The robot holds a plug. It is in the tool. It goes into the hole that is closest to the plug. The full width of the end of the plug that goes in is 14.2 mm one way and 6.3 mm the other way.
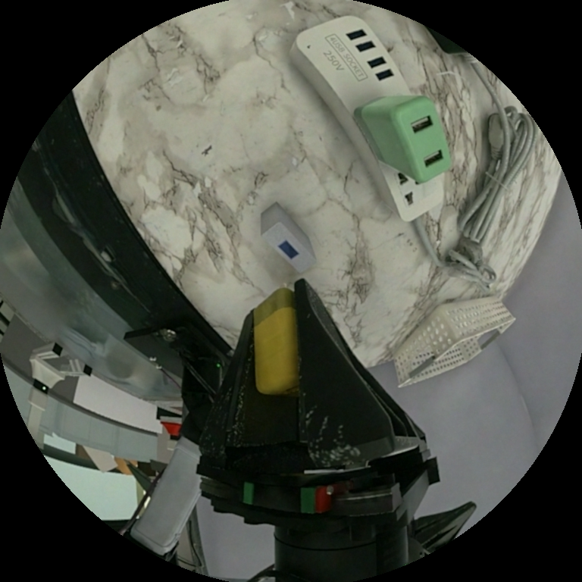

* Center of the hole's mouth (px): [288, 250]
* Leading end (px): [290, 289]
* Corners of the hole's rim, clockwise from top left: [278, 246], [286, 240], [299, 253], [291, 259]
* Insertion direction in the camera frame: [-0.12, -0.72, 0.68]
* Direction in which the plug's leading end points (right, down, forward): [-0.12, -0.74, 0.66]
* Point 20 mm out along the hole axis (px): [292, 267]
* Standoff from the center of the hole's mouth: 35.6 mm
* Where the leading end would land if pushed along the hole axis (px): [284, 254]
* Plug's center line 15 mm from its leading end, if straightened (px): [293, 308]

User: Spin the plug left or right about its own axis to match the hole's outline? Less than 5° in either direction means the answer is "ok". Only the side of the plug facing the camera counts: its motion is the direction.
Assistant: Right

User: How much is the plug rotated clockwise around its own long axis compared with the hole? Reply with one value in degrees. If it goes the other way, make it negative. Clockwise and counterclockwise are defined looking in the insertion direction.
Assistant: -10

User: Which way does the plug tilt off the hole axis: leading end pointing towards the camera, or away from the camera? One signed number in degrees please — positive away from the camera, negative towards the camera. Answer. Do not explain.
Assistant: -1

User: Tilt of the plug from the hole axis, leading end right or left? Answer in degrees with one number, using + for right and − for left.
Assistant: 0

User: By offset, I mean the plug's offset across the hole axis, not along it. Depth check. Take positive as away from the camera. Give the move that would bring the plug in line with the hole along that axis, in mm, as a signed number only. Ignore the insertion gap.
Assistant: -3.1

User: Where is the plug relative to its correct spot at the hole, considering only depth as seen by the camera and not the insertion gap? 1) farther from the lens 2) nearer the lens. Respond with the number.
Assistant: 1

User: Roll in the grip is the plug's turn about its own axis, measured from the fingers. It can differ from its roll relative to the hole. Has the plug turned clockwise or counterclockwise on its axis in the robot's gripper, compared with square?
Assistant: Counterclockwise
